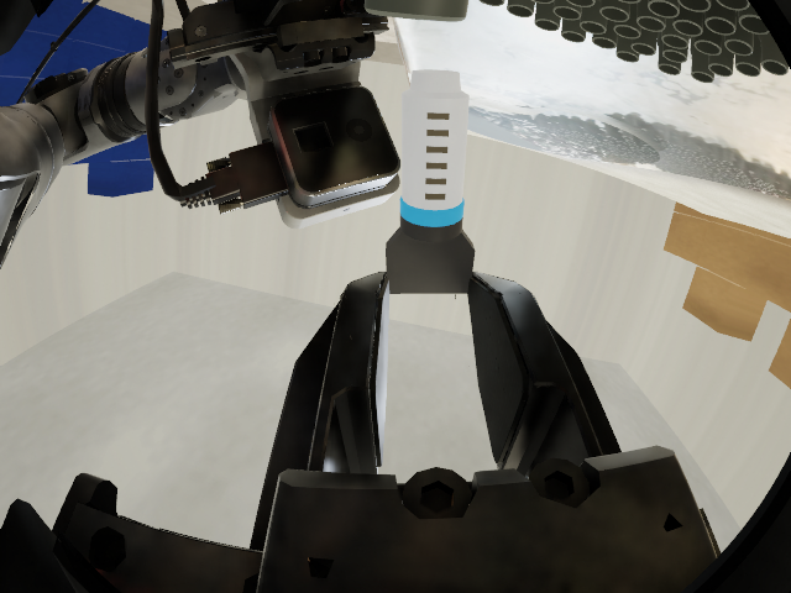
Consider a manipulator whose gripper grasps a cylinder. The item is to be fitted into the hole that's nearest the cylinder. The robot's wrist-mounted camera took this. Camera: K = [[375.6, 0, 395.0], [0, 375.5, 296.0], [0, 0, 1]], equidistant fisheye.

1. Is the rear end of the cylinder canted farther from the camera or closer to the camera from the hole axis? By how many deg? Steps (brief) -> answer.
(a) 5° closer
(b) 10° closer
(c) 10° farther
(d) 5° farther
Leading end at x=435, y=71
50 mm back along its center line: x=429, y=265
If it were straight, that would be at x=414, y=244
The difference has a component of 21.9 px closer to the camera
At about 2.45 px/mm, that's 21.9 / 2.45 = 8.9 mm
Its rear end leans asin(8.9 / 50) = 10° that way, so its leading end points farther from the camera
Final answer: b
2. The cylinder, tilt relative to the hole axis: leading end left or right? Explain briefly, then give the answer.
Leading end at x=435, y=71
50 mm back along its center line: x=429, y=265
If it were straight, that would be at x=414, y=244
The difference has a component of 15.9 px right
At about 3.61 px/mm, that's 15.9 / 3.61 = 4.4 mm
Its rear end leans asin(4.4 / 50) = 5° that way, so its leading end points left
Final answer: left
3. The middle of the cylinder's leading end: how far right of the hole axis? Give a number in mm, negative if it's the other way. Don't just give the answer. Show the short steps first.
Leading end at x=435, y=71, hole at x=415, y=13
Gap along the axis ≈ 11.9 mm
Pushed straight in, it lands at x=442, y=18
Its miss has a component of 27.3 px right
Scale that way ≈ 4.97 px/mm
Offset = 27.3 / 4.97 = 5.5 mm
Final answer: 5.5
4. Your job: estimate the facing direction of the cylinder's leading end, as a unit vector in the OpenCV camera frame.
[-0.01, -0.78, -0.63]
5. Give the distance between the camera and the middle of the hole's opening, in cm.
8.5 cm
